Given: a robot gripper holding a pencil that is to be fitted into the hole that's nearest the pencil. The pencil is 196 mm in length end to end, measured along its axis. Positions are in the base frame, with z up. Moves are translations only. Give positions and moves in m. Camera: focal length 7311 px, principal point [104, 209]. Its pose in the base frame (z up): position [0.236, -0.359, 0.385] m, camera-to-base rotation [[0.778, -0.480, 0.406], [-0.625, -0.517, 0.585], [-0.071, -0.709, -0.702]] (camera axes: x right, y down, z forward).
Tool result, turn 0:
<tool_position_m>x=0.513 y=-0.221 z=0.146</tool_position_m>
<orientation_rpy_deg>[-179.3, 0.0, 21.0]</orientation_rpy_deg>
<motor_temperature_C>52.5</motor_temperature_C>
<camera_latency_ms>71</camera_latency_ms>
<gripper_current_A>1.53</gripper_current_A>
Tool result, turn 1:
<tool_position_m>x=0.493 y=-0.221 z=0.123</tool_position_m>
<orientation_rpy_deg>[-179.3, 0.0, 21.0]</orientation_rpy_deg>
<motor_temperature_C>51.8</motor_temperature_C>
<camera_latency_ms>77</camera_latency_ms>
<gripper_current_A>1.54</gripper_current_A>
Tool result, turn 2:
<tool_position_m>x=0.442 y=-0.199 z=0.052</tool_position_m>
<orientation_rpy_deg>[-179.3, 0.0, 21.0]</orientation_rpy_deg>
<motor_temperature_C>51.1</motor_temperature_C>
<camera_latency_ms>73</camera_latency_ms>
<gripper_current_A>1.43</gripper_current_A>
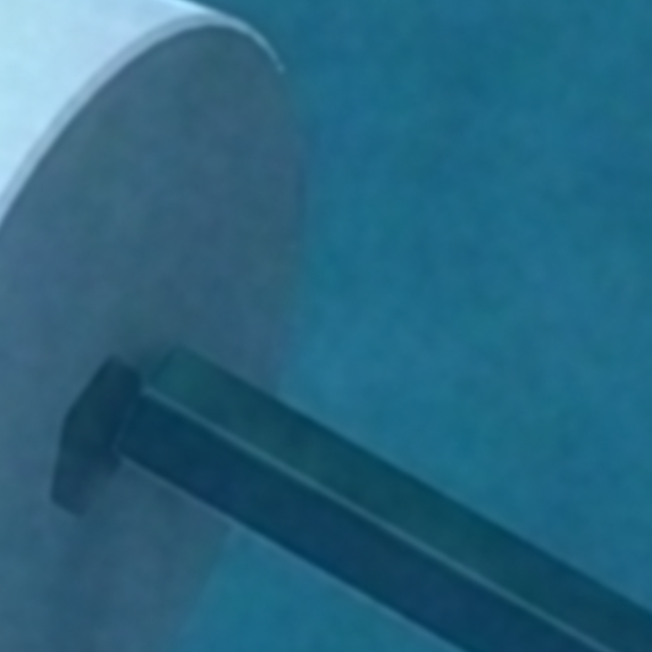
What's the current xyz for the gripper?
x=0.442 y=-0.199 z=0.052
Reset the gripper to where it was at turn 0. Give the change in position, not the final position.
x=0.071 y=-0.022 z=0.094
